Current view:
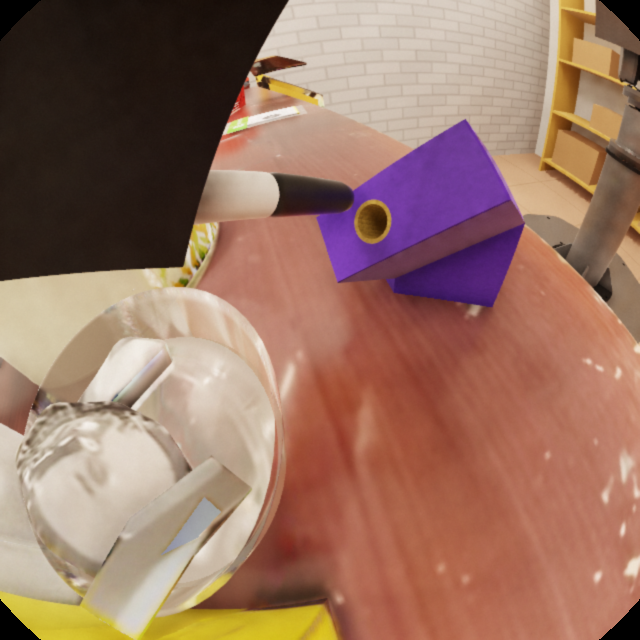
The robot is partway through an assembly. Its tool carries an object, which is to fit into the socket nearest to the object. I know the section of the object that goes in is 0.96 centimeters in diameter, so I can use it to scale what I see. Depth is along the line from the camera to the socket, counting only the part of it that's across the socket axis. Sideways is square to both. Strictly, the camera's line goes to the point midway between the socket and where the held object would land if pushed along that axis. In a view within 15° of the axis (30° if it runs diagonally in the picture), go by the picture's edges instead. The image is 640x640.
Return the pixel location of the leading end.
(344, 197)

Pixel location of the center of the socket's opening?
(372, 221)

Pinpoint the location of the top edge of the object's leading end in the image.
(346, 184)

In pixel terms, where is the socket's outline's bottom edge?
(368, 238)

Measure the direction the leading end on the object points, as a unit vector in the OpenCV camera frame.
[0.64, -0.29, 0.72]

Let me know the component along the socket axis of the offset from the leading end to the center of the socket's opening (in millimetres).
7.2

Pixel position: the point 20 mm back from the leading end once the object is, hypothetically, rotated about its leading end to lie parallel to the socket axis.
(289, 186)

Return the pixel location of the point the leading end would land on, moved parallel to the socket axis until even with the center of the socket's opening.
(360, 201)

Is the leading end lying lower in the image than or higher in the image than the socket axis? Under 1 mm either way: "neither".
higher

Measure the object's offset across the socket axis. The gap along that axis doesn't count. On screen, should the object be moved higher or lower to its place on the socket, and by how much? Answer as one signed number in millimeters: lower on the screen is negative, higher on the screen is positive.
-5.0 mm

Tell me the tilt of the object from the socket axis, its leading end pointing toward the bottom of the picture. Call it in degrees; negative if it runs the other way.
-6

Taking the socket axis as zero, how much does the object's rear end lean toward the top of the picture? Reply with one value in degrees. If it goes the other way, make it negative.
-6

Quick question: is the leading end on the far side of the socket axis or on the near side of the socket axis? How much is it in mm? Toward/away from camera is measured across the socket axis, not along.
5.7 mm to the far side

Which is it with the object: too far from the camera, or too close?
Too far from the camera, 5.7 mm.

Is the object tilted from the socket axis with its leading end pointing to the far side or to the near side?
far side

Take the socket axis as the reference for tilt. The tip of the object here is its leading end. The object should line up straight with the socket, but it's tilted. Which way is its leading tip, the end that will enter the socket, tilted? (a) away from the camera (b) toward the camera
a
